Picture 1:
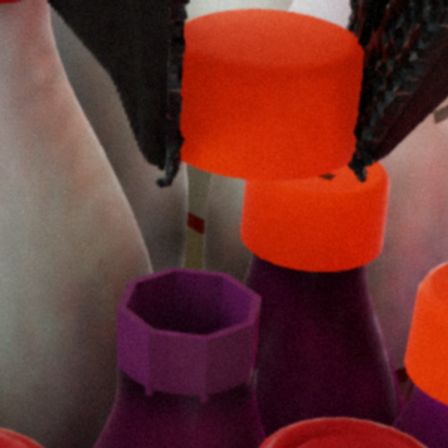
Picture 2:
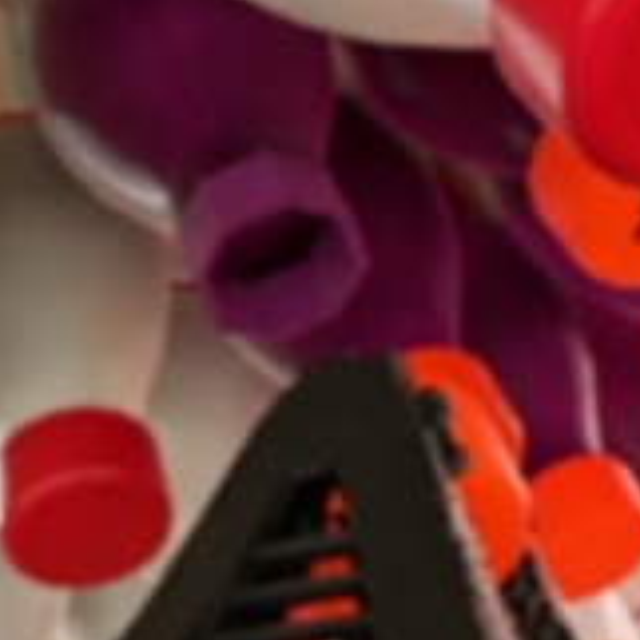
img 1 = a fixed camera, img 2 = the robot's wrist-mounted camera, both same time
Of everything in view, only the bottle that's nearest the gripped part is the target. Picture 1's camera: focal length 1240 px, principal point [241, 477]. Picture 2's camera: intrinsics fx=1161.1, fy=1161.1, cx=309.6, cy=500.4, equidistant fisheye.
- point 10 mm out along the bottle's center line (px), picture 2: [304, 317]
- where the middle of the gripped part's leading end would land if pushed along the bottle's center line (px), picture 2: [305, 322]
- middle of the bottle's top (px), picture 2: [282, 272]
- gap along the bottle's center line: 29.8 mm
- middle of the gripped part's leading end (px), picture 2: [376, 470]
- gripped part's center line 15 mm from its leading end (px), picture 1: [266, 41]
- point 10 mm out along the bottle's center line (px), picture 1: [192, 248]
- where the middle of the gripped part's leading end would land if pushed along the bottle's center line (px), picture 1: [248, 308]
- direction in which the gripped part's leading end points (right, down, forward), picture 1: [-0.05, 0.79, 0.61]
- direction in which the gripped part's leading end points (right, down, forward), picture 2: [-0.29, -0.72, 0.64]
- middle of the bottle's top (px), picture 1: [190, 301]
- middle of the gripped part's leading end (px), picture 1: [260, 139]
